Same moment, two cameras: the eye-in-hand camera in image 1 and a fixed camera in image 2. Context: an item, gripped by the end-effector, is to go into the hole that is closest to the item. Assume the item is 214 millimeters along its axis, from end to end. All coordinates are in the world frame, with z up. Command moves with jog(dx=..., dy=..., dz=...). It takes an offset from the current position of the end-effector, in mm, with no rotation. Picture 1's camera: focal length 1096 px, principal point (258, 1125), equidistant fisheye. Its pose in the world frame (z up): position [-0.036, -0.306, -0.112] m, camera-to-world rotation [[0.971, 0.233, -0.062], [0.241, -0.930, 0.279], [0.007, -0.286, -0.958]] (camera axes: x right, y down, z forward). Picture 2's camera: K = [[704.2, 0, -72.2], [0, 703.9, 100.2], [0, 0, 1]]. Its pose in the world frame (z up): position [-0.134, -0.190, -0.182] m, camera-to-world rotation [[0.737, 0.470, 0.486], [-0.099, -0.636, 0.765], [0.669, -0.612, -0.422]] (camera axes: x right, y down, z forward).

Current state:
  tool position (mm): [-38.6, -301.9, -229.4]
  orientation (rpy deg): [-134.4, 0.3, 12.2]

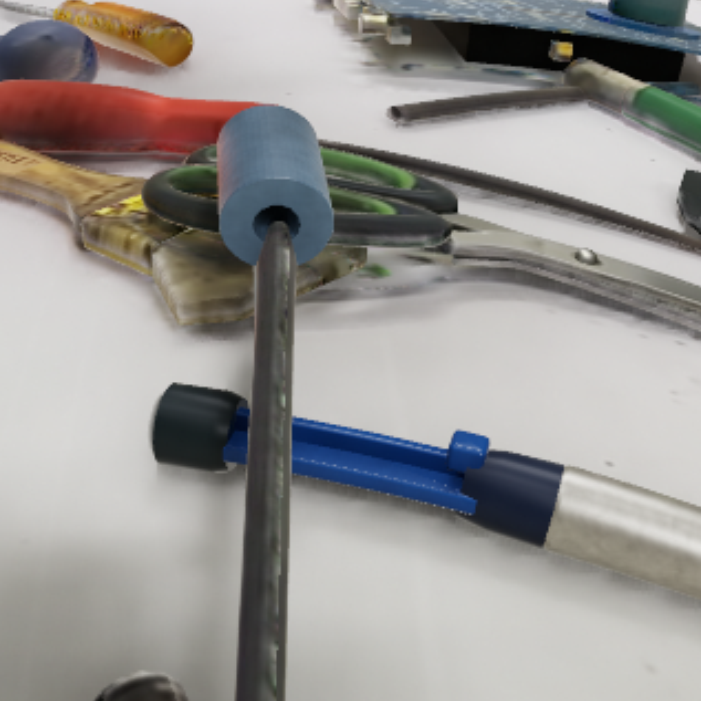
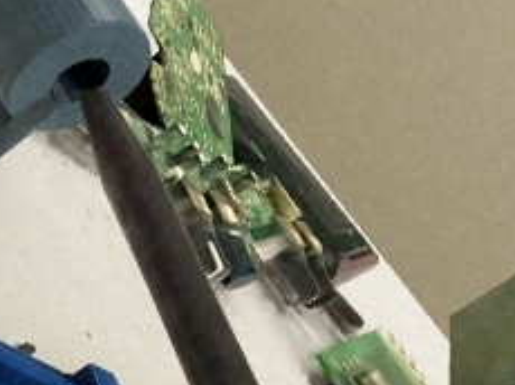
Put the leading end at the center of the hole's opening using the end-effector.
jog(dx=-0.8, dy=2.1, dz=-0.5)
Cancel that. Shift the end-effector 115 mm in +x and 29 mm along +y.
jog(dx=115.0, dy=29.0, dz=0.0)
